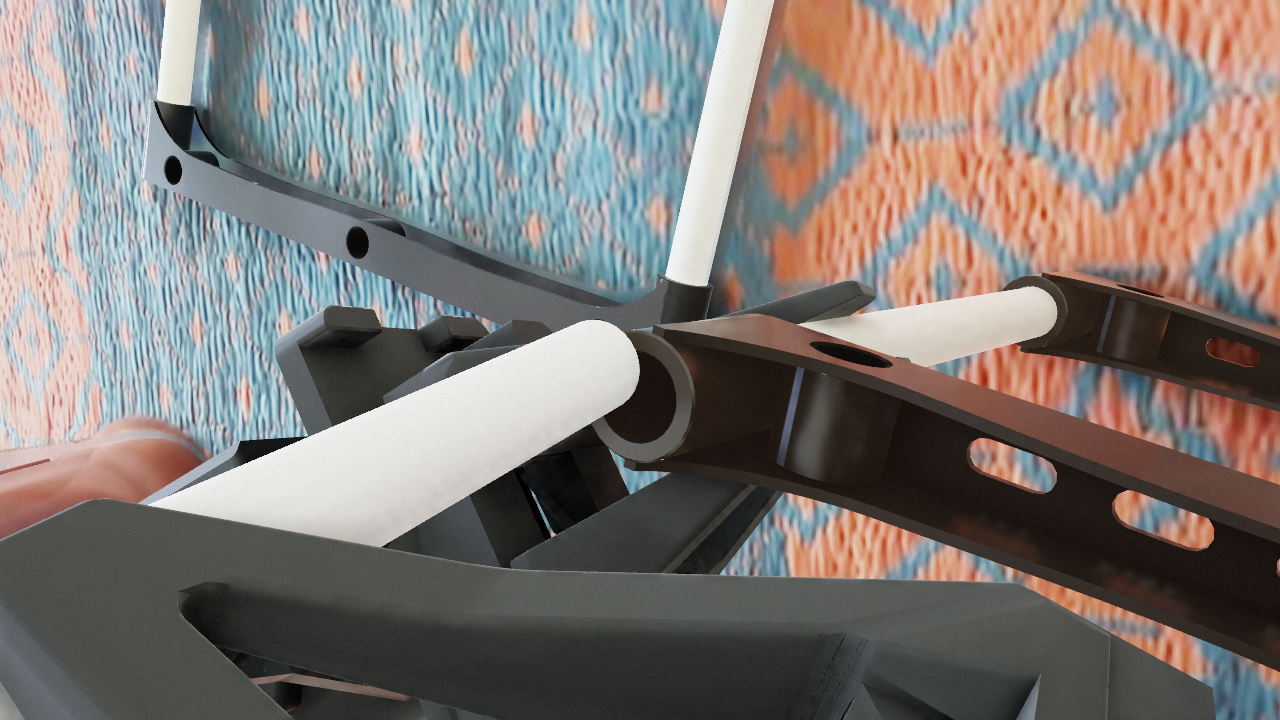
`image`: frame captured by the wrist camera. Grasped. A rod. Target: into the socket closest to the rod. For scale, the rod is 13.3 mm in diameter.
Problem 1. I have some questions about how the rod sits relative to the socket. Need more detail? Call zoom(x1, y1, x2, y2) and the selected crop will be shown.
zoom(300, 100, 790, 590)
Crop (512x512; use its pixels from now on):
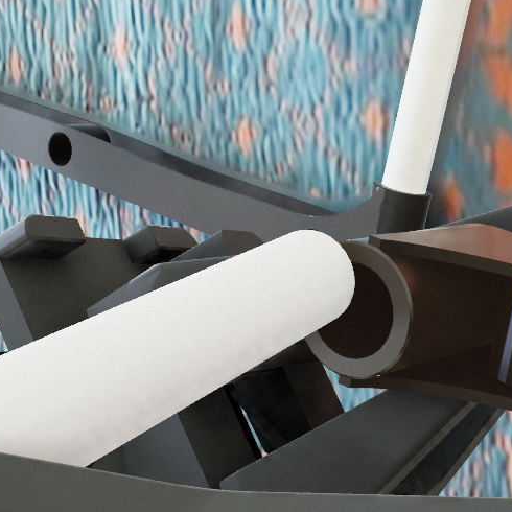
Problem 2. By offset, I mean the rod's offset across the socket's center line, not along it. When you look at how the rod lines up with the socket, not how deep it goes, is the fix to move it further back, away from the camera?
No
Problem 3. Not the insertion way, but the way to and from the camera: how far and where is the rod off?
3.5 mm too far from the camera
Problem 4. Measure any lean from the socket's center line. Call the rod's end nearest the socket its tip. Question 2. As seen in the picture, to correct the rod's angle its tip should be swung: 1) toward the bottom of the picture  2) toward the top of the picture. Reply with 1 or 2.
1
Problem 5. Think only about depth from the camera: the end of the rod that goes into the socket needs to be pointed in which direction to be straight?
Toward the camera
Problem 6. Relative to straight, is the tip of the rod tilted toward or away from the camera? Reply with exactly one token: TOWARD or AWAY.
AWAY
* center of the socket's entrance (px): (352,310)
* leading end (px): (310,277)
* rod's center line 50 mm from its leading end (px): (103,381)
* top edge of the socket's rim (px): (343,261)
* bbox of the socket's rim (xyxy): [312, 261, 393, 359]
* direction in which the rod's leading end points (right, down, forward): [0.40, -0.21, 0.89]
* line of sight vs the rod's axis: 29°
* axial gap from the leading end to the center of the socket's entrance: 3.3 mm
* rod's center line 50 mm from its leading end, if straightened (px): (35,322)
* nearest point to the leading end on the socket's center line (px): (338,313)
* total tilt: 12°
